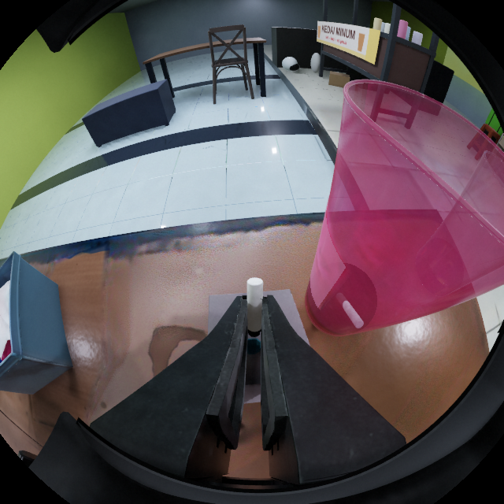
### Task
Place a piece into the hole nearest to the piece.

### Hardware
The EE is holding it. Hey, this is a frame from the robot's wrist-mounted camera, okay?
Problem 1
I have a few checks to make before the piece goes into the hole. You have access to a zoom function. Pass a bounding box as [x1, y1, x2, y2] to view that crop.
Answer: [200, 270, 300, 370]
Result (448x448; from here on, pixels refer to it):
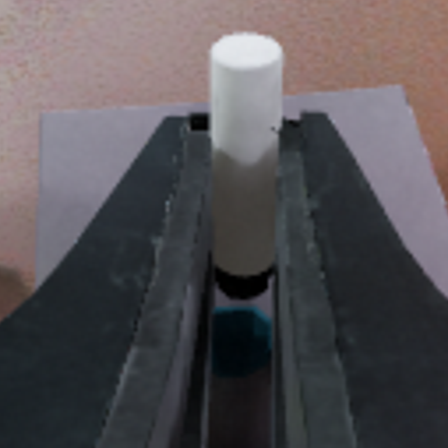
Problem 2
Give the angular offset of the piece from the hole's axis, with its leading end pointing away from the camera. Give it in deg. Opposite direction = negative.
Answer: -13
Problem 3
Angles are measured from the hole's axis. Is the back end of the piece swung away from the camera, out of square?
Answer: Yes
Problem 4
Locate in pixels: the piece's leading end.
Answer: (241, 293)
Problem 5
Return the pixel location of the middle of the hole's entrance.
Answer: (236, 340)
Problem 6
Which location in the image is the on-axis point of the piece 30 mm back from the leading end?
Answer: (244, 49)
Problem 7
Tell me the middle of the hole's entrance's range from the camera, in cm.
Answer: 11.0 cm
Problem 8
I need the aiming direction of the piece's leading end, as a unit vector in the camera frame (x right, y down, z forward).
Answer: [0.00, 0.94, 0.35]
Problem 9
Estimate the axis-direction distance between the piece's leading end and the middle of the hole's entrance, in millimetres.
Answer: 7.0 mm
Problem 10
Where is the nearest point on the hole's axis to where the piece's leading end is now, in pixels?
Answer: (237, 307)
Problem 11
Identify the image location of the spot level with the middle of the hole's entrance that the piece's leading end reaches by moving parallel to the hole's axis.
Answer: (240, 327)
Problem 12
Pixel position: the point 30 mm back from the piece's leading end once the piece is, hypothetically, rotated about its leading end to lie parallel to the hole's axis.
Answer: (247, 94)
